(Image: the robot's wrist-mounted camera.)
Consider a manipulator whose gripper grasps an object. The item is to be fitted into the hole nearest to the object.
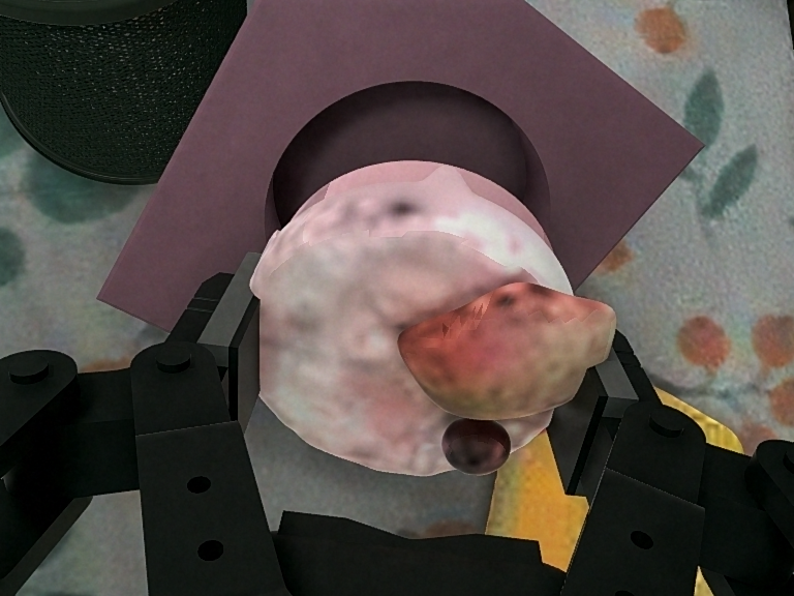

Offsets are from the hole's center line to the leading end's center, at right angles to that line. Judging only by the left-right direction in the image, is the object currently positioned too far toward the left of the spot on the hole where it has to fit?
Yes
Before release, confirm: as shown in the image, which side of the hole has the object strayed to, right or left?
Left
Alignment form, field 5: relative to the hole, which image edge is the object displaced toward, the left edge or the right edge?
Left edge
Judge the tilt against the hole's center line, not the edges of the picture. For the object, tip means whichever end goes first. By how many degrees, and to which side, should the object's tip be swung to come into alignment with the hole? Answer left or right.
11.3 degrees, left
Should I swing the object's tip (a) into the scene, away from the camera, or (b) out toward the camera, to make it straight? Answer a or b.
a
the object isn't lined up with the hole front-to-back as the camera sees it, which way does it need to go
forward, toward the camera
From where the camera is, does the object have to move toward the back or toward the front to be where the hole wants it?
front
